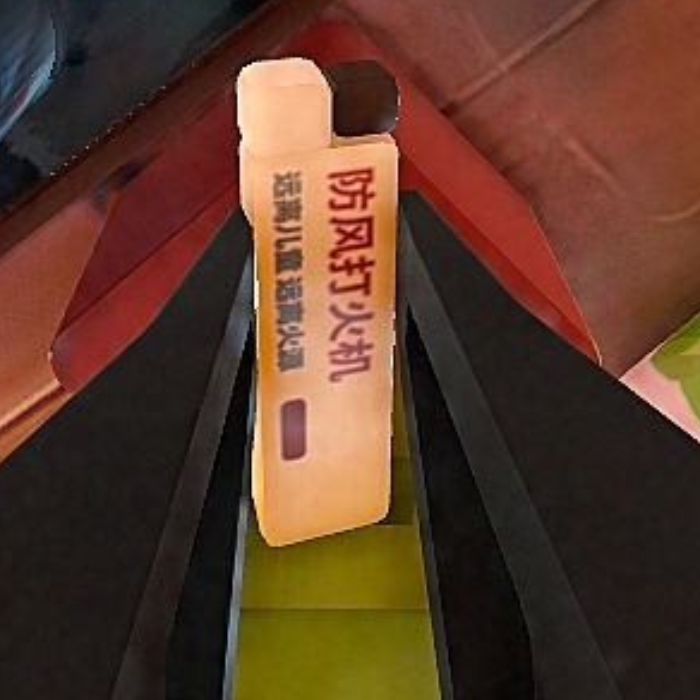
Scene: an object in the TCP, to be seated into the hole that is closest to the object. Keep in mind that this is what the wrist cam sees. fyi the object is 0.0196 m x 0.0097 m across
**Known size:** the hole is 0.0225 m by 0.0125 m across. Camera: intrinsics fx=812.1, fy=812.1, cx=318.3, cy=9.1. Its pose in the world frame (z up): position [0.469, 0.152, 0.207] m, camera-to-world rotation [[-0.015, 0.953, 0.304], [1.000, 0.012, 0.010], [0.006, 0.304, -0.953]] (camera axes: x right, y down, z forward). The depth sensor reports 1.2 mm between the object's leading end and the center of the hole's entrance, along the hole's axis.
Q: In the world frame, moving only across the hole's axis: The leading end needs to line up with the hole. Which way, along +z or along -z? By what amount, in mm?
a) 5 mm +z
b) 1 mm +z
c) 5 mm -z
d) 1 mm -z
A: c
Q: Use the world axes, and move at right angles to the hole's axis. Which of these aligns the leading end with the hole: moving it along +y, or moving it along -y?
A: +y
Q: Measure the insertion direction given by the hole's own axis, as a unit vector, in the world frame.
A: [1.00, 0.00, 0.00]
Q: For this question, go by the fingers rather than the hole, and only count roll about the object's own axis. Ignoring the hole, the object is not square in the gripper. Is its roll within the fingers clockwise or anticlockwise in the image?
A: Anticlockwise
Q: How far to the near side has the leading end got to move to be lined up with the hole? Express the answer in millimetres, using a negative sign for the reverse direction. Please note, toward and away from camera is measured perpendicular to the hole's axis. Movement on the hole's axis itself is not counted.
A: -5
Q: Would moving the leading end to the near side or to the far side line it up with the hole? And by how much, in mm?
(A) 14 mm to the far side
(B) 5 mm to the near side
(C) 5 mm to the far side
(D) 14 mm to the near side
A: C
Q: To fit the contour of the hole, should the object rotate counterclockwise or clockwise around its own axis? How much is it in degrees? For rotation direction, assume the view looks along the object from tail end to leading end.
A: Clockwise, 15°
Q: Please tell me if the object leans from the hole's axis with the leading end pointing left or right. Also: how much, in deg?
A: Right, 1°
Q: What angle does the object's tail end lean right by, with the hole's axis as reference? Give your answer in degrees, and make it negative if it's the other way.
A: -1
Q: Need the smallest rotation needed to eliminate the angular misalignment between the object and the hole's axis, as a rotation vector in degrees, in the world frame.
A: [0, 0, -1]
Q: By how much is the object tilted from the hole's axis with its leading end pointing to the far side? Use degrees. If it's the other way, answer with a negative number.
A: 0
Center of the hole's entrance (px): (353, 489)
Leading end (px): (320, 511)
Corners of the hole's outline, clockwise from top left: (284, 456), (419, 457), (430, 525), (281, 524)
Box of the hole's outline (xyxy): [281, 456, 430, 525]
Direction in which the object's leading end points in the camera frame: [0.01, 0.95, 0.30]
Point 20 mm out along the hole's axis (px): (357, 386)
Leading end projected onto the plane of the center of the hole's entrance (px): (320, 517)
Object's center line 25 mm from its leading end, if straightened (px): (323, 377)
